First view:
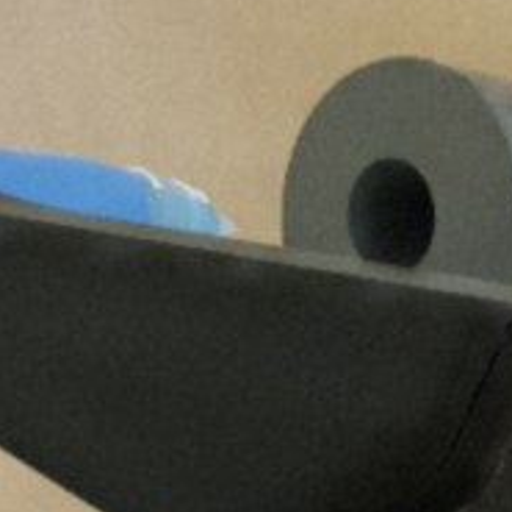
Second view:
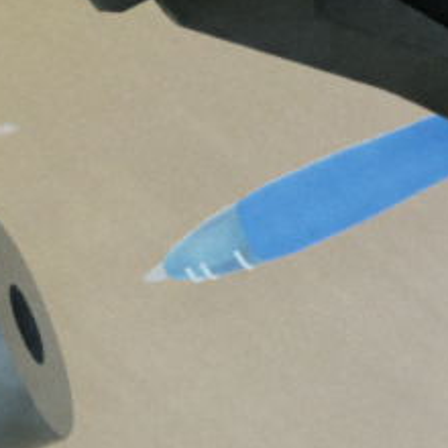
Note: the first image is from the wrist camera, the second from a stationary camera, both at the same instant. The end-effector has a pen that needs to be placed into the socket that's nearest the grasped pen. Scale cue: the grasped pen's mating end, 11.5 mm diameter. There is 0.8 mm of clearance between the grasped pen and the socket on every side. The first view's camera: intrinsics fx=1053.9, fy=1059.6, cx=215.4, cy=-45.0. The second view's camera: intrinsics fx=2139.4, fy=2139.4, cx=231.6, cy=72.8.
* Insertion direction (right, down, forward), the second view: [-0.93, 0.37, 0.08]
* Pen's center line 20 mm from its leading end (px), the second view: [258, 228]

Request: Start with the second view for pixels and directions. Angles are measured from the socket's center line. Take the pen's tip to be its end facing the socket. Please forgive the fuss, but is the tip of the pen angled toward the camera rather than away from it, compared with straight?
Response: No

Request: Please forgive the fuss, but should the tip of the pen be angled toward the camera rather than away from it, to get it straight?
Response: Yes

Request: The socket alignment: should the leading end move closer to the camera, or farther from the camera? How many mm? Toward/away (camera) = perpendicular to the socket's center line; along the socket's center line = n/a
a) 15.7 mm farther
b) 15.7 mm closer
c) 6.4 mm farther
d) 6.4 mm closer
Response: d
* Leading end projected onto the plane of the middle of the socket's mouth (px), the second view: [35, 322]
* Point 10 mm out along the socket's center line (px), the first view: [329, 212]
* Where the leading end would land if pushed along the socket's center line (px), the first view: [350, 231]
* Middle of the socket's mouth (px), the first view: [389, 215]
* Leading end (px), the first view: [233, 227]

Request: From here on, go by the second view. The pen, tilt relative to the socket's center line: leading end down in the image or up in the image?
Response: Down

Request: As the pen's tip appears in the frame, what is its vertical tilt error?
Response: Tip tilted down
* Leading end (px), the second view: [145, 279]
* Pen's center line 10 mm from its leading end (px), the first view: [172, 223]
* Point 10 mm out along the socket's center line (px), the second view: [87, 300]
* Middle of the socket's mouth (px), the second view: [26, 324]
